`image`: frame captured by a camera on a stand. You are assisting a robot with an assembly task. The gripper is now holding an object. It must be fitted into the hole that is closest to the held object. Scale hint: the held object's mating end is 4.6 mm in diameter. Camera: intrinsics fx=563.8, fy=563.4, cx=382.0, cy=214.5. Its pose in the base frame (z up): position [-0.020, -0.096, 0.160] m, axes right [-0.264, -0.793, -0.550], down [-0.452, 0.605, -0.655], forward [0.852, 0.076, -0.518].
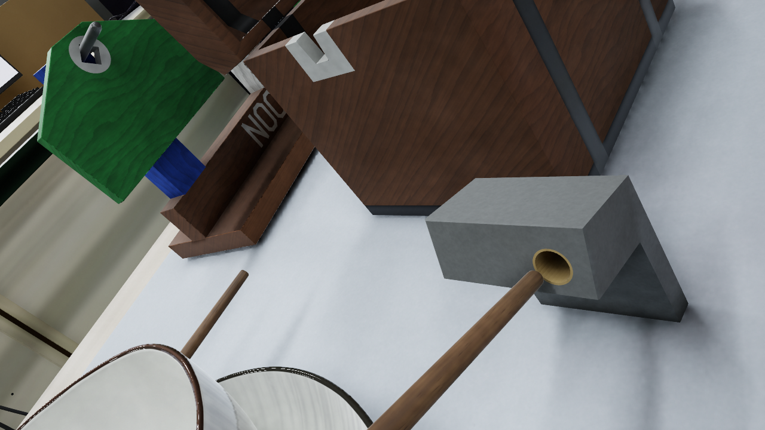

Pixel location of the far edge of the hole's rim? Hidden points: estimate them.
(543,277)
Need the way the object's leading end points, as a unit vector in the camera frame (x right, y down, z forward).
[0.65, -0.43, 0.63]
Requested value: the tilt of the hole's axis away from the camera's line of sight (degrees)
43
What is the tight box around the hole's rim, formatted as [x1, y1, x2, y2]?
[535, 250, 570, 283]
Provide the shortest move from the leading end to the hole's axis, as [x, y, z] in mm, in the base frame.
[-2.8, -3.2, 2.1]
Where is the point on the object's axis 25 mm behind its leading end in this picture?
(479,336)
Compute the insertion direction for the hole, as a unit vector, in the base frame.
[0.57, -0.74, -0.36]
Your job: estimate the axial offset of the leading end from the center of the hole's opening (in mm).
1.2
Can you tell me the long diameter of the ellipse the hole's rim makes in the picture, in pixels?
39
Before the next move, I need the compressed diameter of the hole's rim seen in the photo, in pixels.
27
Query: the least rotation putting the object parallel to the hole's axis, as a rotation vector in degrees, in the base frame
[-2, -2, 0]
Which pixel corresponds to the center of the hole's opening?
(552,267)
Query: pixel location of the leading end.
(536,276)
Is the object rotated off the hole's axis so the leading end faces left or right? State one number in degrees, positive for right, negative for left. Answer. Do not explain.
2
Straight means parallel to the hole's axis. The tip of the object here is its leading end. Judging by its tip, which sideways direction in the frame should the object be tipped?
Left
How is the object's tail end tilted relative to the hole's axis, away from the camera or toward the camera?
Toward
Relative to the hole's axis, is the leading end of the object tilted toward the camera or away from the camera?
Away
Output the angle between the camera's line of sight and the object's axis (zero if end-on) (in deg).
43
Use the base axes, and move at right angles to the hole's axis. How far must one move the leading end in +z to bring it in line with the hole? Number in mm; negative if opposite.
2.1
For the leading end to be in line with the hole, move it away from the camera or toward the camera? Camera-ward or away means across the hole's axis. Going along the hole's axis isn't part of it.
Toward
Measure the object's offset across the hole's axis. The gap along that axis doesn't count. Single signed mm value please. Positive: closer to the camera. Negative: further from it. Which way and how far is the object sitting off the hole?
-4.5
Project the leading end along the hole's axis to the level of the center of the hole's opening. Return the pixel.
(538,274)
